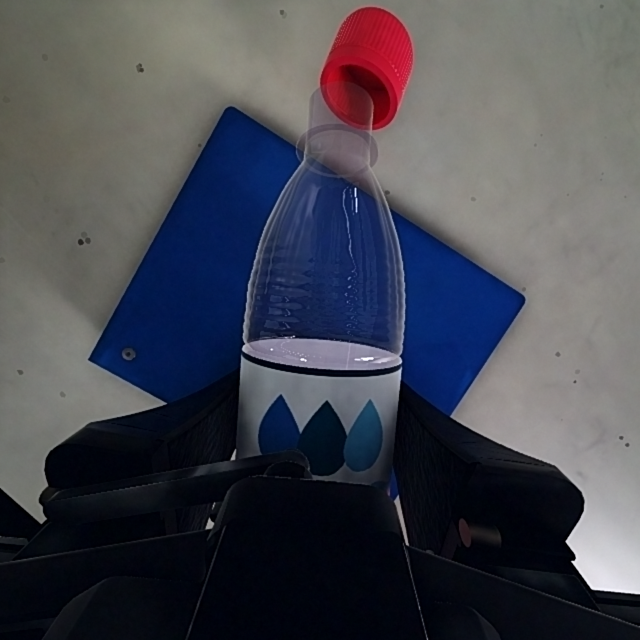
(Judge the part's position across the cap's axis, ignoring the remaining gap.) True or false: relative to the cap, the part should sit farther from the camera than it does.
False

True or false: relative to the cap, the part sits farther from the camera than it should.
True

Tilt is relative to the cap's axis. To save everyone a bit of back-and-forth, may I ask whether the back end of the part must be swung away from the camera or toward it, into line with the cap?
Away

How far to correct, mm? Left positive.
-4.6 mm

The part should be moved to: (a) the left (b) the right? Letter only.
b

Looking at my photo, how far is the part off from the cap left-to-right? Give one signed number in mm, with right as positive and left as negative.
-4.6 mm

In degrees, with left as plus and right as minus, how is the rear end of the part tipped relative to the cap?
-17°

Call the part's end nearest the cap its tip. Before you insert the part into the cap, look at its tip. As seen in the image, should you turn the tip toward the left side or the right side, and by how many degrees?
The right side, 17 degrees
